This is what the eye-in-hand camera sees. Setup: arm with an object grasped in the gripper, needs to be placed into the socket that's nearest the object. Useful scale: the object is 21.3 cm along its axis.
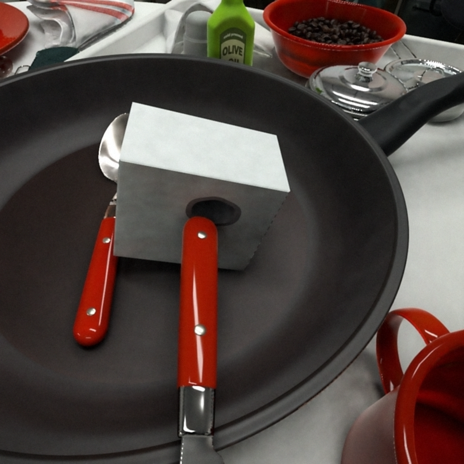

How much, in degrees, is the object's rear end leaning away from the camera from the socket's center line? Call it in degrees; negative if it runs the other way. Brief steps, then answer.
If it were straight, the object would be seen about 48° from end-on
It's seen about 43° from end-on
Its rear end leans 48 - 43 = 5° nearer to the camera, so its leading end points further from the camera
Answer: -5
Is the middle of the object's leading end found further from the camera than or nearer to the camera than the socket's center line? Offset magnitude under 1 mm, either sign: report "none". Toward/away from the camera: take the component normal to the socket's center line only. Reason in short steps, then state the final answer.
Leading end at (200, 219), socket at (213, 212)
Gap along the axis ≈ 0.5 mm
Pushed straight in, it lands at (200, 218)
Its miss has a component of 6.2 px further from the camera
Scale that way ≈ 1.29 px/mm
Offset = 6.2 / 1.29 = 4.8 mm
Answer: further
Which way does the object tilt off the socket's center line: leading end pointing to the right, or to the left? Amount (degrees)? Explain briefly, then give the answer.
Leading end at (200, 219)
50 mm back along its center line: (198, 299)
If it were straight, that would be at (200, 304)
The difference has a component of 1.5 px to the left
At about 2.32 px/mm, that's 1.5 / 2.32 = 0.6 mm
Its rear end leans asin(0.6 / 50) = 1° that way, so its leading end points to the right
Answer: right, 1 degree
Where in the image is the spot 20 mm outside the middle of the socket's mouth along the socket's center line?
(214, 242)
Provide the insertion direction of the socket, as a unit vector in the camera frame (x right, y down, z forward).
[-0.06, -0.76, 0.64]
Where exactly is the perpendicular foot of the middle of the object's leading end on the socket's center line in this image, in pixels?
(213, 213)
